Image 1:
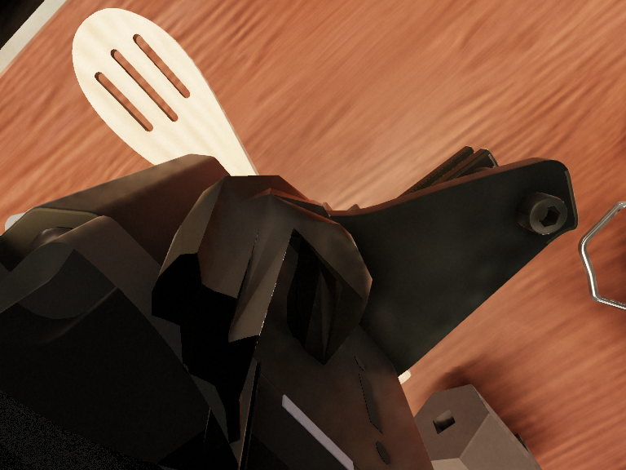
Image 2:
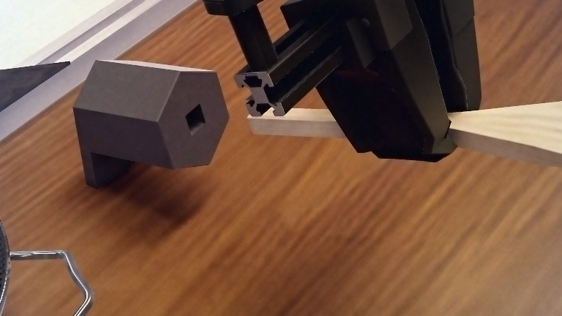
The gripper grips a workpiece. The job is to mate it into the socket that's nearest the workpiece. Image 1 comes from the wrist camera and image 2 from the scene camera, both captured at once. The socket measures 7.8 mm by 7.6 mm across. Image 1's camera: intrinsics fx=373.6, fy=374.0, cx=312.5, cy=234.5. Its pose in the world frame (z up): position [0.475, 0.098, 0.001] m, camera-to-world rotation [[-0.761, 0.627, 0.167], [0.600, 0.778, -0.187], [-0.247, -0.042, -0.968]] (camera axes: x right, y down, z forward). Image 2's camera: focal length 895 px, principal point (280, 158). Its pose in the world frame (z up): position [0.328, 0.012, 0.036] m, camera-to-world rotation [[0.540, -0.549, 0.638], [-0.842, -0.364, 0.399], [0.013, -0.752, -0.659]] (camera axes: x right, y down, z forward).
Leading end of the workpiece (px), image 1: (403, 376)
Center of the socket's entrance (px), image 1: (443, 421)
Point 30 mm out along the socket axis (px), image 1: (391, 360)
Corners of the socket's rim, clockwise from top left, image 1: (432, 420), (449, 409), (455, 422), (437, 434)
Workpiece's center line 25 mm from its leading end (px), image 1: (359, 327)
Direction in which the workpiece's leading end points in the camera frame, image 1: [0.64, 0.74, 0.21]
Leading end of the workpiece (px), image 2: (253, 120)
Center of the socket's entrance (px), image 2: (195, 119)
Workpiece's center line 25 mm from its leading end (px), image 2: (319, 122)
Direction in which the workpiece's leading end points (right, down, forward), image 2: [-0.78, -0.04, 0.63]
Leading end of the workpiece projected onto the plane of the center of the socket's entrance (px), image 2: (192, 110)
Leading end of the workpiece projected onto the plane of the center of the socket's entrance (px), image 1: (447, 427)
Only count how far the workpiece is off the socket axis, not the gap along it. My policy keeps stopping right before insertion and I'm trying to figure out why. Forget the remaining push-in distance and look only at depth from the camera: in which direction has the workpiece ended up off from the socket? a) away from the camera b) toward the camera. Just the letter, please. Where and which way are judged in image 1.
b
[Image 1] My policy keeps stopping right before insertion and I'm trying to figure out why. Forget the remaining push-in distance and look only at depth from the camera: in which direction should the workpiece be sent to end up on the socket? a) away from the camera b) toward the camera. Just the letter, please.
a
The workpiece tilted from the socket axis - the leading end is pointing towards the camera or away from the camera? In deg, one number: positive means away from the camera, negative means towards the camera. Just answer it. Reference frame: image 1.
7.6
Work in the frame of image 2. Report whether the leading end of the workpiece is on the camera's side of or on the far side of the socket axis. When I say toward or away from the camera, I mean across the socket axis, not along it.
Camera's side
